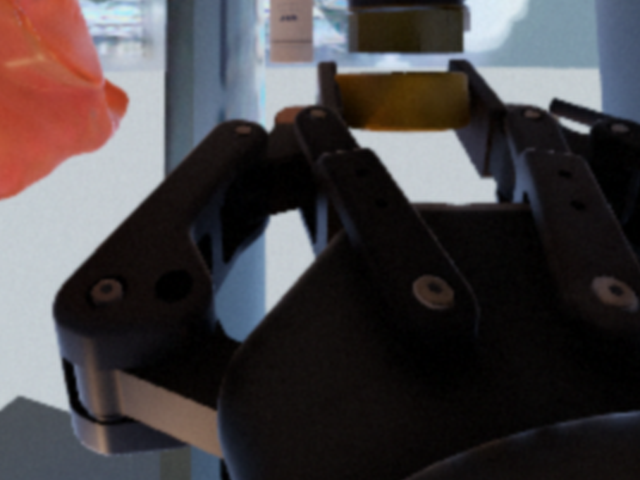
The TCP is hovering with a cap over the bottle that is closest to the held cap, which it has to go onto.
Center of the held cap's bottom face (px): (397, 71)
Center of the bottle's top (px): (405, 53)
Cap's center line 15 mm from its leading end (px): (399, 120)
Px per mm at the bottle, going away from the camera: 0.1
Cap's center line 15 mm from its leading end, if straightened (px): (399, 119)
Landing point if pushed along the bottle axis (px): (397, 53)
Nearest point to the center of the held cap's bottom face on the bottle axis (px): (405, 72)
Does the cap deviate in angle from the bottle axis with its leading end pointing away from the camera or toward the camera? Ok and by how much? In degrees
Away, 3 degrees
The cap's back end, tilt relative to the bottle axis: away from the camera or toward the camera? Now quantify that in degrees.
Toward, 3 degrees
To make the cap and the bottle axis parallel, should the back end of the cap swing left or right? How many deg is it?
0 degrees
